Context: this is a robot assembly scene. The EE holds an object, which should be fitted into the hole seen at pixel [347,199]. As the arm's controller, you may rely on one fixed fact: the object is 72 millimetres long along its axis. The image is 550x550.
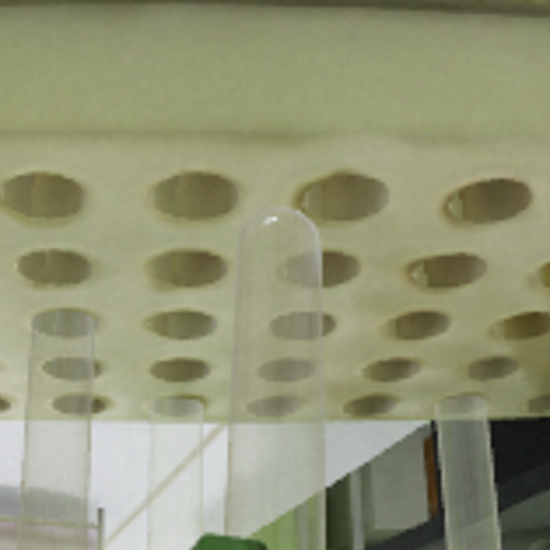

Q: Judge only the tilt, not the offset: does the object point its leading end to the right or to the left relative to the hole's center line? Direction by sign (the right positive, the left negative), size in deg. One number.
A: 2
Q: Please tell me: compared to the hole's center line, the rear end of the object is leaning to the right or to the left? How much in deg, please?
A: 2° left
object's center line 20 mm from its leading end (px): [278, 342]
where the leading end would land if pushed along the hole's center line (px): [278, 194]
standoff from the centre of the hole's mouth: 3.3 mm
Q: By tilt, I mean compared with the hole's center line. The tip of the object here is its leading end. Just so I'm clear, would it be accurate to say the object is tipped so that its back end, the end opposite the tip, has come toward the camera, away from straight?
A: Yes
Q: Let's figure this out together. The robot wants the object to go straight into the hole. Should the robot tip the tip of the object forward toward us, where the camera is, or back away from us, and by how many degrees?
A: Forward toward us, 8 degrees.
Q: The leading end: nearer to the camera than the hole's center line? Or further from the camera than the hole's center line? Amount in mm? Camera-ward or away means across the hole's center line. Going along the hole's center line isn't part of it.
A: 2.5 mm nearer
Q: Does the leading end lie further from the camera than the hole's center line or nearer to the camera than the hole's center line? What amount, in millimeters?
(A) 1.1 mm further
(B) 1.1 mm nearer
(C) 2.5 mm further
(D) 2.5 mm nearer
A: D
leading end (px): [279, 215]
